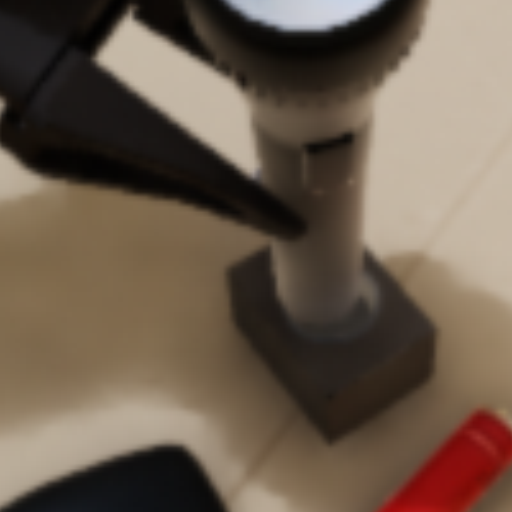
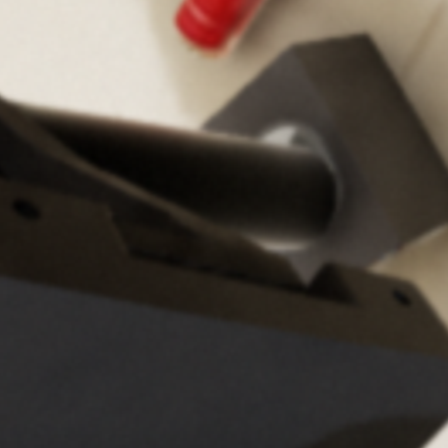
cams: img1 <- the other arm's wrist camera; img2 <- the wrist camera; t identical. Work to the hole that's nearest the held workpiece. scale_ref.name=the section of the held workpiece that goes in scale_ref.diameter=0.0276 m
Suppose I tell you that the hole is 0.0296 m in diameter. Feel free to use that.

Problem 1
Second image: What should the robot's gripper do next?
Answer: Swing the held workpiece's rear end 14° down in the image and 6° away from the camera, pivoting on its leading end. Move the held workpiece 4.8 mm up in the image and 2.7 mm away from the camera. Then slide it straight in.
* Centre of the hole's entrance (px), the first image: x=331, y=300
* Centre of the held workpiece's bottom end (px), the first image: x=318, y=285
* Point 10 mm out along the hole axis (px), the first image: x=331, y=285
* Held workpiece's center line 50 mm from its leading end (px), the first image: x=317, y=244
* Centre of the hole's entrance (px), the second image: x=292, y=181
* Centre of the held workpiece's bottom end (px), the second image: x=296, y=198
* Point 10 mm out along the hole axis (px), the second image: x=269, y=188
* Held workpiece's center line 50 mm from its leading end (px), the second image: x=168, y=186
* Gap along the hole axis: 3.9 mm
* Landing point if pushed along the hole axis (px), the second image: x=304, y=195
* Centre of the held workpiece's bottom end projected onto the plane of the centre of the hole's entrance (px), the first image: x=318, y=291
